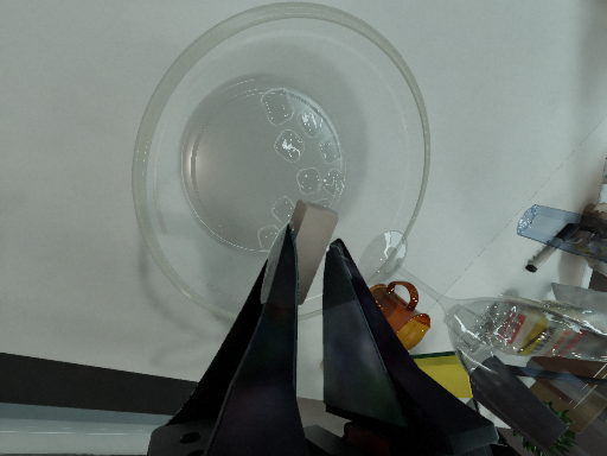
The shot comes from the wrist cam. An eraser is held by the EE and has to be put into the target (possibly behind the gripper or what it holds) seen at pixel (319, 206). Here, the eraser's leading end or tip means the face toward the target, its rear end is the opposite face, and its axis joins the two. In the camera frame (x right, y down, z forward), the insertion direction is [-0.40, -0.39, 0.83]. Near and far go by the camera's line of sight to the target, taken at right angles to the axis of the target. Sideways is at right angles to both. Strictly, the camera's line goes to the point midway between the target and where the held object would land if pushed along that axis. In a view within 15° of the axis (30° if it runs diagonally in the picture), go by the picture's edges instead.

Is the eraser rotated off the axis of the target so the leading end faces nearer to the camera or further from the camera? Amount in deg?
3.9 degrees further
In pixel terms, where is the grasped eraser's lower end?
[297, 250]
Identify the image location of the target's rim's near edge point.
[190, 67]
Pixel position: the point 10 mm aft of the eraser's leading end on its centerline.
[304, 260]
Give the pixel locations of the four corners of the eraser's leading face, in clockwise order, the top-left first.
[298, 198], [331, 208], [297, 293], [265, 290]
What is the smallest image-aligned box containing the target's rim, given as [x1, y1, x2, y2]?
[145, 18, 426, 319]
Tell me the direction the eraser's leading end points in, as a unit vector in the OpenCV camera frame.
[-0.34, -0.36, 0.87]
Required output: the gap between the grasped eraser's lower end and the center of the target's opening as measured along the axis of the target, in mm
3
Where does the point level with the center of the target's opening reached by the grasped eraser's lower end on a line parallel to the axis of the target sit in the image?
[295, 247]
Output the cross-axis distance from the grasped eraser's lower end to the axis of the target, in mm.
25
